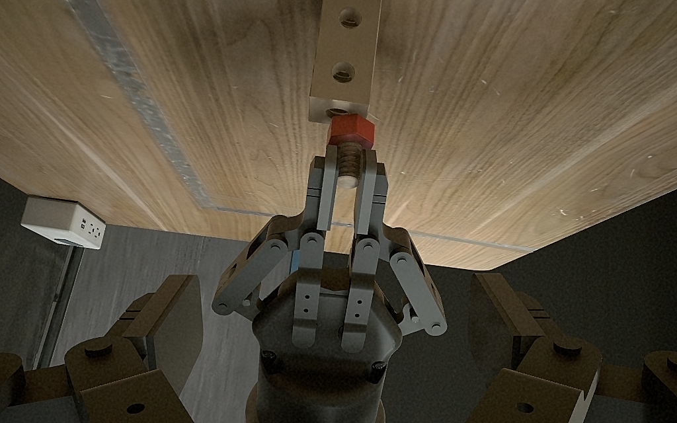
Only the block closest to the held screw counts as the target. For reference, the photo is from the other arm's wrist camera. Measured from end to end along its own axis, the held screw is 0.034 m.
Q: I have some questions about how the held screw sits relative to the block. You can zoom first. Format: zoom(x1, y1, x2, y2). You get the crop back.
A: zoom(290, 70, 450, 230)
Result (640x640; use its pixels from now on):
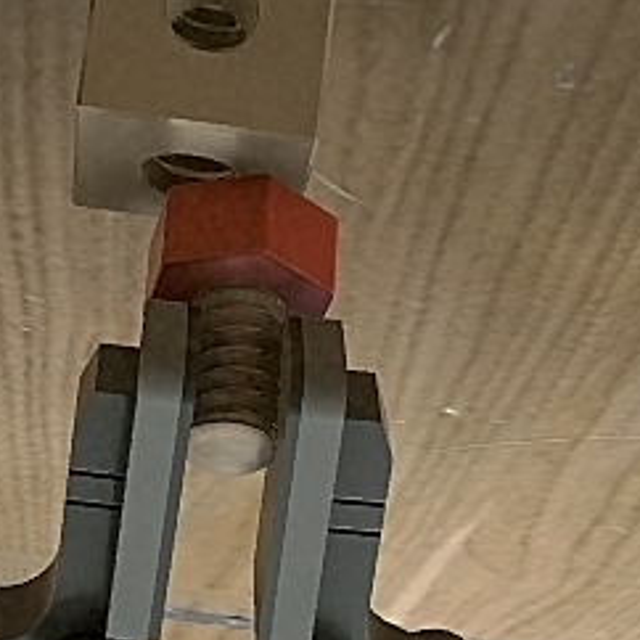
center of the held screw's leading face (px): (243, 229)
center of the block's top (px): (189, 176)
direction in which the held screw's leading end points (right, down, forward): [0.07, -0.88, 0.47]
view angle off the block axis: 66°
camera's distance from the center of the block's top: 29.5 cm
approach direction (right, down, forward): [0.11, -0.96, 0.25]
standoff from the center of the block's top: 4.2 mm
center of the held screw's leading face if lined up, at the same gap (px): (185, 207)
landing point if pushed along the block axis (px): (246, 199)

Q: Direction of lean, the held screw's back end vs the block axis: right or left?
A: right

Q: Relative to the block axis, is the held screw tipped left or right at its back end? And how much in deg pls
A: right, 2°

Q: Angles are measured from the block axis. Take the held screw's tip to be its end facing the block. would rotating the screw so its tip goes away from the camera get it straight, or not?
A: no

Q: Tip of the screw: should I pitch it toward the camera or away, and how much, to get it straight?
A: Toward, 14°

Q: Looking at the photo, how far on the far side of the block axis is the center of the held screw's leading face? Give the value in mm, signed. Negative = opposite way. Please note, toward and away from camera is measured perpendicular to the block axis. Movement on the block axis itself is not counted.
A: +4.9
